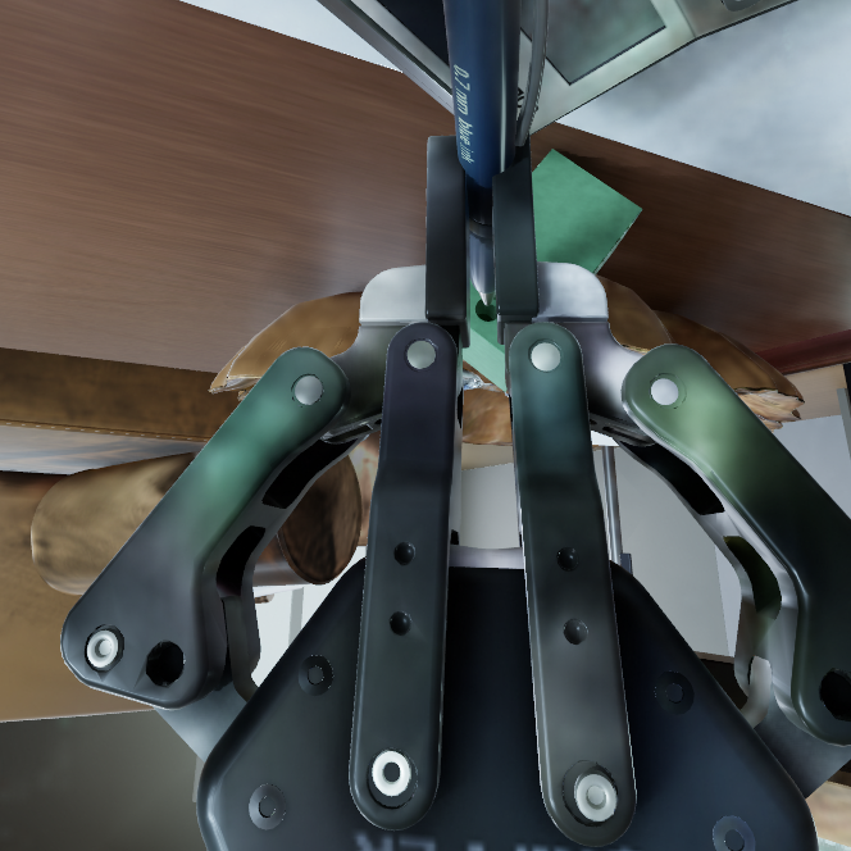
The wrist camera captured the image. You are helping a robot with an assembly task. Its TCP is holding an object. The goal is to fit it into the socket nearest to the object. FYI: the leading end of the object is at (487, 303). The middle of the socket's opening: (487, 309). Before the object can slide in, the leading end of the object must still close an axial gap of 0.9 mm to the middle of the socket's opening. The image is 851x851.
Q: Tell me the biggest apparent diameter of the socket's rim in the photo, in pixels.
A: 25
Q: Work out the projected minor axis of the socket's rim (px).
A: 24
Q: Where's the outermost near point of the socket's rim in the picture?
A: (484, 320)
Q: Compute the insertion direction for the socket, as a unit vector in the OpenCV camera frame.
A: [0.00, 0.38, 0.93]
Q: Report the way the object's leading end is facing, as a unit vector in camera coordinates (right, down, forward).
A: [0.10, 0.41, 0.90]
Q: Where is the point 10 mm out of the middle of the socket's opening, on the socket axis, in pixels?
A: (491, 298)
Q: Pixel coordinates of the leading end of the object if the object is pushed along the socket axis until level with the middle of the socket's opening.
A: (487, 304)
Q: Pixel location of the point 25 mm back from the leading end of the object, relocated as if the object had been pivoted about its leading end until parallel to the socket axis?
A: (497, 272)
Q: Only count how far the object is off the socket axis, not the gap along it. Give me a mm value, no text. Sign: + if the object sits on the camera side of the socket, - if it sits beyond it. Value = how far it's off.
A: -1.5
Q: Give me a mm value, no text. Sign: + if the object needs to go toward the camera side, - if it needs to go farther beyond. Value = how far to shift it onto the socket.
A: 1.5
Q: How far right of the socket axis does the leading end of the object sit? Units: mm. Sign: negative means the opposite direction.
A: -0.6
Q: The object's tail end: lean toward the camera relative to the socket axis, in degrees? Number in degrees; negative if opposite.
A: -1
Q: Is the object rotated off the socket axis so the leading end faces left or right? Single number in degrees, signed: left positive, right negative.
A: -6
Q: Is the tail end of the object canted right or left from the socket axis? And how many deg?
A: 6° left
